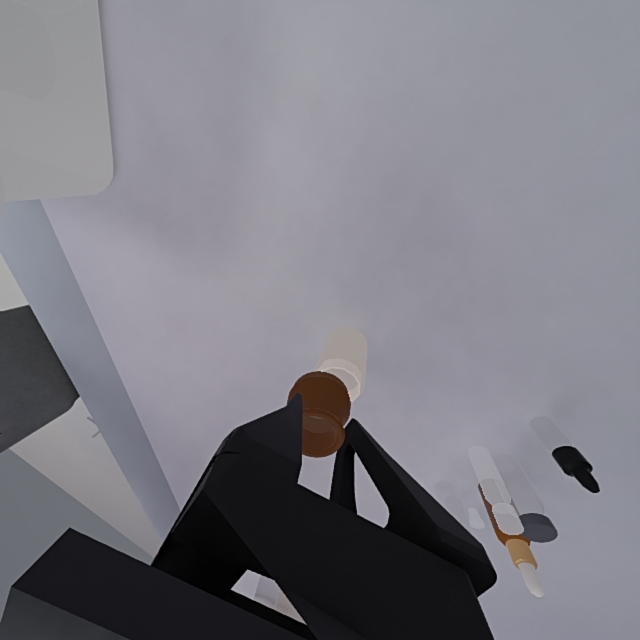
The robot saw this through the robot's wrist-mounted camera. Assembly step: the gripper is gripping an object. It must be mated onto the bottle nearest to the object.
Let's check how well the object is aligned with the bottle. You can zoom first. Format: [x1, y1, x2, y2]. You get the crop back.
[240, 310, 380, 450]
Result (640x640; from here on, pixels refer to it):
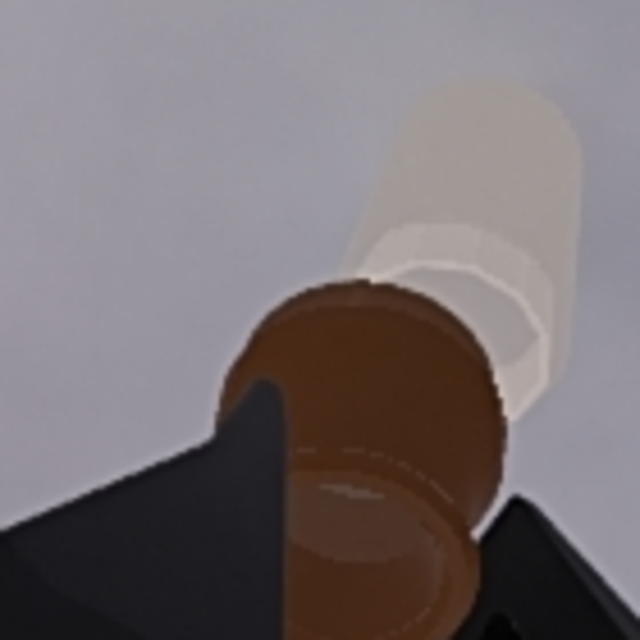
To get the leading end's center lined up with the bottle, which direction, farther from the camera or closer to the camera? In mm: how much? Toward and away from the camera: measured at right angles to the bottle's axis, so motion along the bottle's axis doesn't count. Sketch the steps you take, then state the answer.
Leading end at (366, 393), bottle at (443, 349)
Gap along the axis ≈ 18.1 mm
Pushed straight on, it lands at (389, 318)
Its miss has a component of 13.8 px closer to the camera
Scale that way ≈ 4.89 px/mm
Offset = 13.8 / 4.89 = 2.8 mm
Final answer: 2.8 mm farther
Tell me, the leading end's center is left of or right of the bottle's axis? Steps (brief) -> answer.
Leading end at (366, 393), bottle at (443, 349)
Gap along the axis ≈ 18.1 mm
Pushed straight on, it lands at (389, 318)
Its miss has a component of 59.6 px left
Scale that way ≈ 6.17 px/mm
Offset = 59.6 / 6.17 = 9.7 mm
Final answer: Left
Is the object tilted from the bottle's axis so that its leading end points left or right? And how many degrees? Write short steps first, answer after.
Leading end at (366, 393)
30 mm back along its center line: (342, 550)
If it were straight, that would be at (314, 559)
The difference has a component of 24.9 px right
At about 8.22 px/mm, that's 24.9 / 8.22 = 3.0 mm
Its back end leans asin(3.0 / 30) = 6° that way, so its leading end points left
Final answer: 6° left
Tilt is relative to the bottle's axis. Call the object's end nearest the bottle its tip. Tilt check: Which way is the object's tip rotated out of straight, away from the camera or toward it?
The tip is rotated 5° away from the camera.
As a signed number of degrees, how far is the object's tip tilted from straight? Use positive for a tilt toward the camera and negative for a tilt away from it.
-5°
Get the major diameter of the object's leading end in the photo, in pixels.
260
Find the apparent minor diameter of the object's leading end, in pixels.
215
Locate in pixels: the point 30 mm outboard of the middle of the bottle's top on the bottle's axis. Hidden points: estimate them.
(411, 488)
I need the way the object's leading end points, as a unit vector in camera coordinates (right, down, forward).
[0.10, -0.33, 0.94]
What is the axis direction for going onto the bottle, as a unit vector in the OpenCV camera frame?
[0.21, -0.39, 0.90]
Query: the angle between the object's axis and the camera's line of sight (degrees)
38
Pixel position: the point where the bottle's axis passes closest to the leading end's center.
(425, 427)
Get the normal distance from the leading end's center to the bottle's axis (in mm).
10.1
